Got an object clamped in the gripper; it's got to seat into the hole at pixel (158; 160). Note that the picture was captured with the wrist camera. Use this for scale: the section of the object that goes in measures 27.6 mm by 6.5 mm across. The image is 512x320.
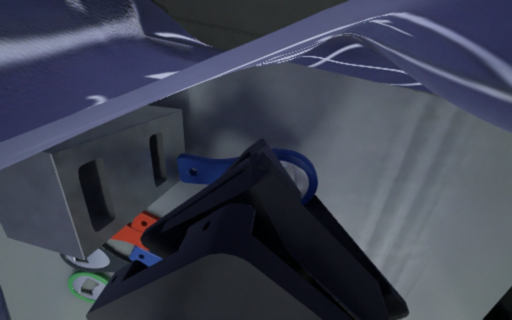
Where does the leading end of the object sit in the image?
(178, 167)

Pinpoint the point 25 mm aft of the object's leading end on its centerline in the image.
(213, 172)

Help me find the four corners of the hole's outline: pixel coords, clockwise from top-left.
(148, 136), (161, 131), (167, 179), (155, 188)

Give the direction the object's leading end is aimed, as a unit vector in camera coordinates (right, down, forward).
[-0.99, -0.14, 0.09]

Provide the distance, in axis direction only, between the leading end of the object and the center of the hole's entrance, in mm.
1.7

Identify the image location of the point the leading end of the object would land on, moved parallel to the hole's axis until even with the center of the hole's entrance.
(176, 167)

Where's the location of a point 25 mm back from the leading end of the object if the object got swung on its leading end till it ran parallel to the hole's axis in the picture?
(212, 173)

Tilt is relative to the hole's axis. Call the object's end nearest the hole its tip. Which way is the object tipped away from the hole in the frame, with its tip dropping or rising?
dropping

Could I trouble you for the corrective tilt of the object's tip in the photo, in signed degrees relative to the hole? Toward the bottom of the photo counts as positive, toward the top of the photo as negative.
-2°

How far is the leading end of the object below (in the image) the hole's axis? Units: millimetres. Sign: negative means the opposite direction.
2.5

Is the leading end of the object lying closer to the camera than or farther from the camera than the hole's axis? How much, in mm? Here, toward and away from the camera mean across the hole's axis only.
21.5 mm farther

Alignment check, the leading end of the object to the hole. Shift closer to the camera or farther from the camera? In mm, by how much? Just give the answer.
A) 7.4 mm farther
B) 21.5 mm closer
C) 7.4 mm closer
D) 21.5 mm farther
B

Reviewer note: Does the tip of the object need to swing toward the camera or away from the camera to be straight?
The tip needs to swing 7° away from the camera.

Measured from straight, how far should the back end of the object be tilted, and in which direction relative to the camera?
7°, toward the camera

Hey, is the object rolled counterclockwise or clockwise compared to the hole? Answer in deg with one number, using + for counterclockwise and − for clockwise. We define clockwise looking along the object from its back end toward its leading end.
11
